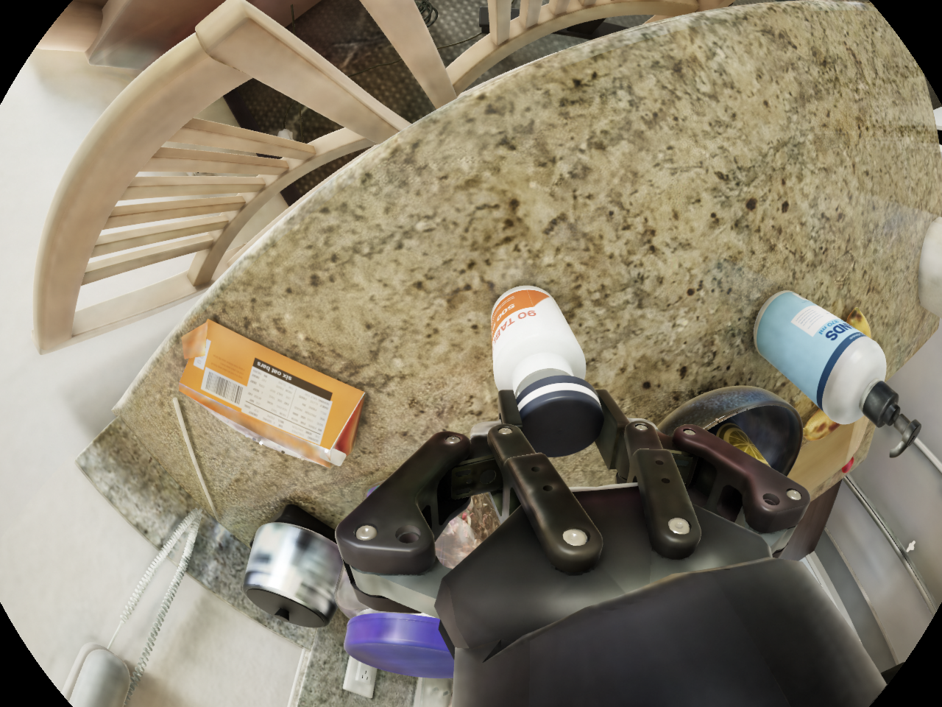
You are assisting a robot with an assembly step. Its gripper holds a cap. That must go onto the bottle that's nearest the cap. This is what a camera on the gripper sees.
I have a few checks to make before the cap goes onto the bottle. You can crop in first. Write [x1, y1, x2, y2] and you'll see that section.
[500, 330, 640, 470]
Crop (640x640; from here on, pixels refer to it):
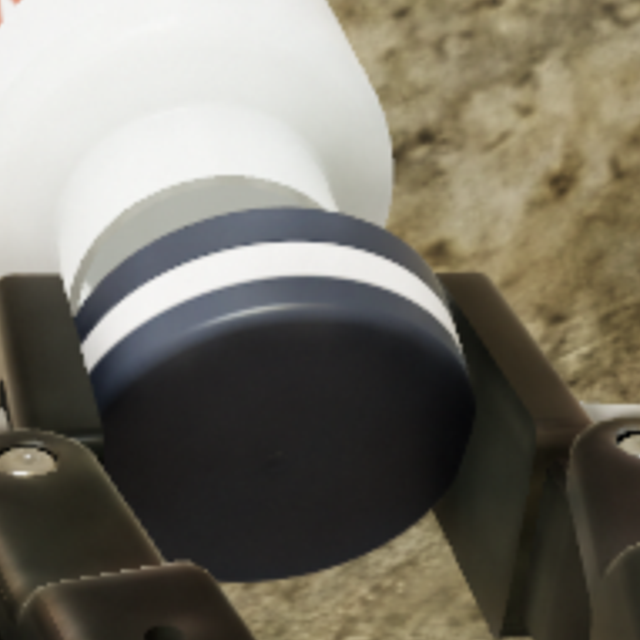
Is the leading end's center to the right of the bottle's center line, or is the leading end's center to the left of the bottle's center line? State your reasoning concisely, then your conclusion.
Leading end at (256, 354), bottle at (215, 305)
Gap along the axis ≈ 10.5 mm
Pushed straight on, it lands at (240, 296)
Its miss has a component of 25.8 px to the right
Scale that way ≈ 9.41 px/mm
Offset = 25.8 / 9.41 = 2.7 mm
Final answer: right
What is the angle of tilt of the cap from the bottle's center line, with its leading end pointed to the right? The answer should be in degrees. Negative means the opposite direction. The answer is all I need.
3
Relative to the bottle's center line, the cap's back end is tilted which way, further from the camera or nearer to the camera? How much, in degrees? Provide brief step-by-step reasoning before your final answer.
If it were straight, the cap would be seen about 37° from end-on
It's seen about 47° from end-on
Its back end leans 47 - 37 = 10° further from the camera, so its leading end points nearer to the camera
Final answer: further, 10°
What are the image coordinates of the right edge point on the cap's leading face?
(447, 307)
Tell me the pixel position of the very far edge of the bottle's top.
(246, 417)
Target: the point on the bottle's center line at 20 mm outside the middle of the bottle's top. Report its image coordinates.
(245, 421)
